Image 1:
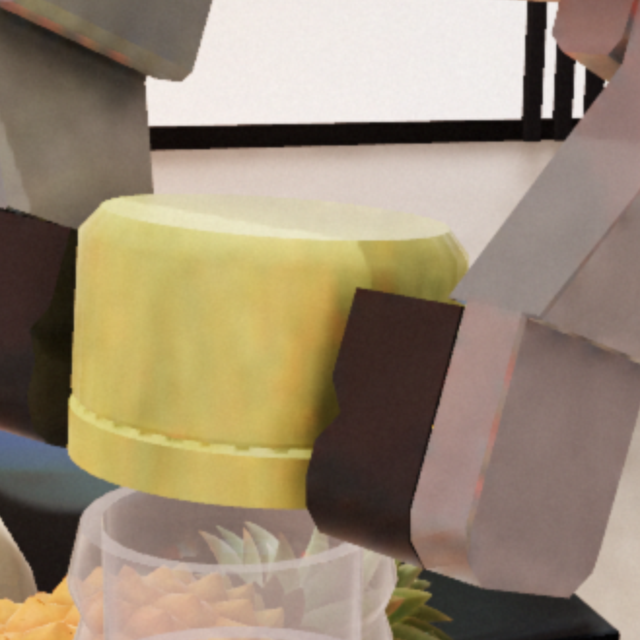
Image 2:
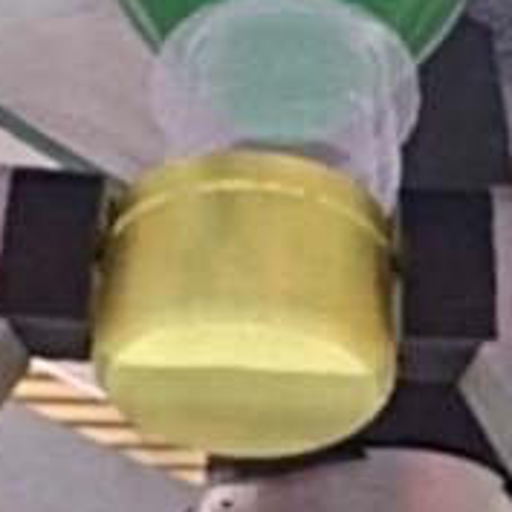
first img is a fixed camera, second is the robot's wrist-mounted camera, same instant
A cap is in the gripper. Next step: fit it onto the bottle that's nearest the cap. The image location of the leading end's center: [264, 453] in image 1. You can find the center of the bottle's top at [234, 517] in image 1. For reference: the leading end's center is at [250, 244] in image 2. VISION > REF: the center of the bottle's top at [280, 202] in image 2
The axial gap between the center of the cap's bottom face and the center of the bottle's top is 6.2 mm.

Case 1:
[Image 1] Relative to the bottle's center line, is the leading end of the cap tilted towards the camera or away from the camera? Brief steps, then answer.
Leading end at [264, 453]
10 mm back along its center line: [271, 332]
If it were straight, that would be at [264, 333]
The difference has a component of 1.5 px away from the camera
At about 2.95 px/mm, that's 1.5 / 2.95 = 0.5 mm
Its tail end leans asin(0.5 / 10) = 3° that way, so its leading end points towards the camera
Answer: Towards
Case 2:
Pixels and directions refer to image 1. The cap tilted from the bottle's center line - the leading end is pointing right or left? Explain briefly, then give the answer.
Leading end at [264, 453]
10 mm back along its center line: [271, 332]
If it were straight, that would be at [264, 333]
The difference has a component of 6.6 px right
At about 12.7 px/mm, that's 6.6 / 12.7 = 0.5 mm
Its tail end leans asin(0.5 / 10) = 3° that way, so its leading end points left
Answer: Left
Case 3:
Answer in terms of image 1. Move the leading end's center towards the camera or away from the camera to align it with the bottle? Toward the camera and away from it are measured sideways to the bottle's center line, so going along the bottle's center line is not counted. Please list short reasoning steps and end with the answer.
Image 1: leading end at [264, 453], bottle at [234, 517]
Image 2: leading end at [250, 244], bottle at [280, 202]
Let g be the gap along the axis, d the offset away from image 1's camera, and s the offset to the right in image 1
s ≈ 2.4 mm
In image 1 it looks 5.1 mm out along the axis: 0.94 g + 0.34 d = 5.1
In image 2 it looks -3.1 mm across the axis (right is positive): 0.7 d - 0.72 s = -3.1
Solving: g = 6.1 mm, d = -2.0 mm
Answer: Away
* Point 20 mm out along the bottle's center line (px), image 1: [233, 280]
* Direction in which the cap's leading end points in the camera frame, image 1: [-0.08, 0.97, 0.23]
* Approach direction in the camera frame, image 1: [-0.03, 0.96, 0.29]
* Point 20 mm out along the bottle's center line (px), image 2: [275, 344]
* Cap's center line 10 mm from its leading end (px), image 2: [245, 319]
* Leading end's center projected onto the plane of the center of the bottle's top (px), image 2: [252, 203]
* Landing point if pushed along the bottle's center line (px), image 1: [264, 525]
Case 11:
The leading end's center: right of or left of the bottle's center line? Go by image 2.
Left
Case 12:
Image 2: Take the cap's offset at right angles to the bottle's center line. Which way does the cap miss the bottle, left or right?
left
